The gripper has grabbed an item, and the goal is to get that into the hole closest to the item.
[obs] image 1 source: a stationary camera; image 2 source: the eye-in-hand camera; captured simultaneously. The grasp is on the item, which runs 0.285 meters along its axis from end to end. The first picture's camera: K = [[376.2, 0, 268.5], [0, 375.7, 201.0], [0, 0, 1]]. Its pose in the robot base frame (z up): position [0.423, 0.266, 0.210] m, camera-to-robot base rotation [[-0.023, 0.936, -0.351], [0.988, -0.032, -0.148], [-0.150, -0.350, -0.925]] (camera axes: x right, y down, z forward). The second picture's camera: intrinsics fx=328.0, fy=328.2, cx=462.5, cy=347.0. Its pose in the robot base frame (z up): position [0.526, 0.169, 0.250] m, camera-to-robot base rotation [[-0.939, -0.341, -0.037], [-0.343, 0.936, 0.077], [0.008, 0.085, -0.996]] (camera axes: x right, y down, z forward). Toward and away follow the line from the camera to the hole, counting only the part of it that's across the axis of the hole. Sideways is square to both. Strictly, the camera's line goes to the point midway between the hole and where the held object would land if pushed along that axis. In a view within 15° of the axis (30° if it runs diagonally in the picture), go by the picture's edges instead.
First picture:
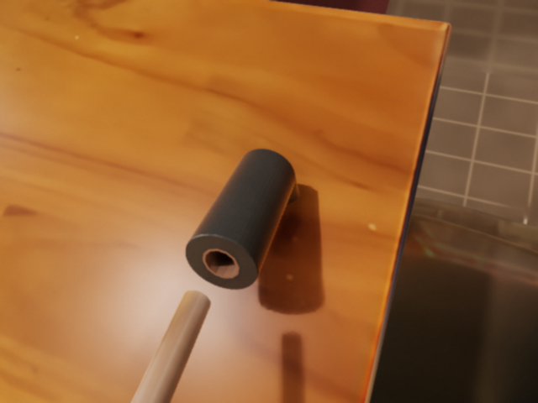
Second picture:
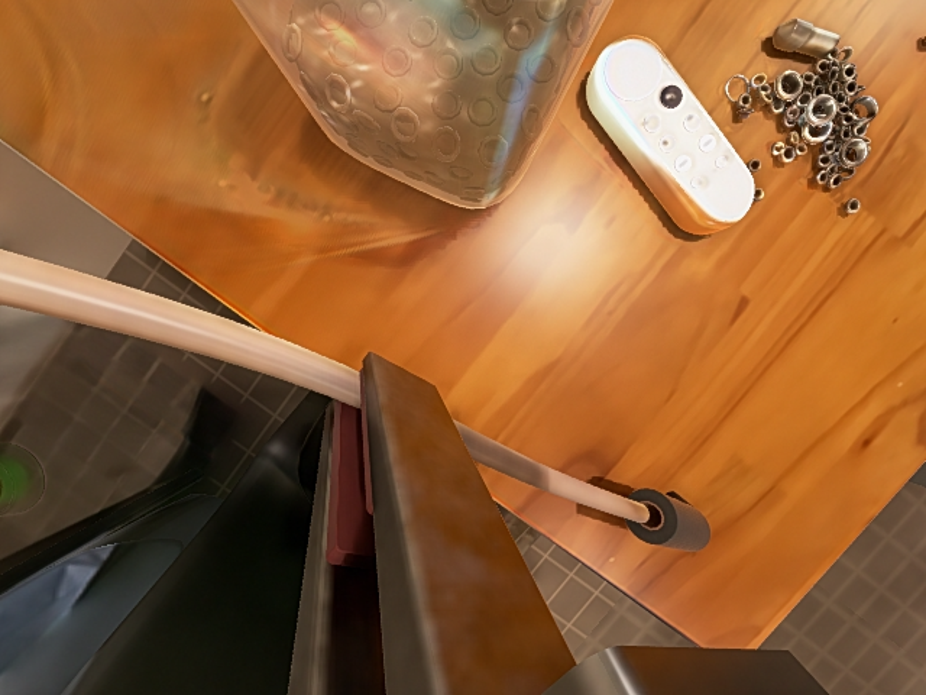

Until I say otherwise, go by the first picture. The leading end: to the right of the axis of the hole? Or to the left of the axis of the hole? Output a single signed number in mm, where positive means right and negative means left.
-1.4

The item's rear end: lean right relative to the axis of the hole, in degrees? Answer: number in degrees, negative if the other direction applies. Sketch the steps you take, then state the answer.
Leading end at (198, 298)
20 mm back along its center line: (168, 361)
If it were straight, that would be at (165, 359)
The difference has a component of 3.4 px right
At about 3.82 px/mm, that's 3.4 / 3.82 = 0.9 mm
Its rear end leans asin(0.9 / 20) = 3° that way, so its leading end points left
Answer: 3

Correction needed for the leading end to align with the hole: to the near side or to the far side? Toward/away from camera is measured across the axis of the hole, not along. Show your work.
The first picture: leading end at (198, 298), hole at (220, 264)
The second picture: leading end at (640, 512), hole at (648, 515)
Let g be the gap along the axis, d the offset away from the first picture's camera, and s the offset to the right in the first picture
s ≈ -1.4 mm
In the first picture it looks 11.9 mm out along the axis: 0.81 g + 0.59 d = 11.9
In the second picture it looks 0.2 mm across the axis (down is positive): -0.75 d + 0.66 s = 0.2
Solving: g = 15.8 mm, d = -1.5 mm
Answer: far side

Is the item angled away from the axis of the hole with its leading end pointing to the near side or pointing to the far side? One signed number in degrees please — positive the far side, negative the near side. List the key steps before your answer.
If it were straight, the item would be seen about 59° from end-on
It's seen about 62° from end-on
Its rear end leans 62 - 59 = 3° to the far side, so its leading end points to the near side
Answer: -3
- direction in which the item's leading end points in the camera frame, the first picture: [0.26, -0.66, 0.71]
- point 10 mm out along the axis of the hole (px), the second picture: (640, 512)
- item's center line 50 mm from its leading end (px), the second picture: (581, 493)
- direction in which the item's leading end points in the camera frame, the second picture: [0.76, 0.41, 0.51]
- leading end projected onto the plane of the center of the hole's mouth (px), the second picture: (653, 517)
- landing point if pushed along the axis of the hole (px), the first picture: (218, 259)
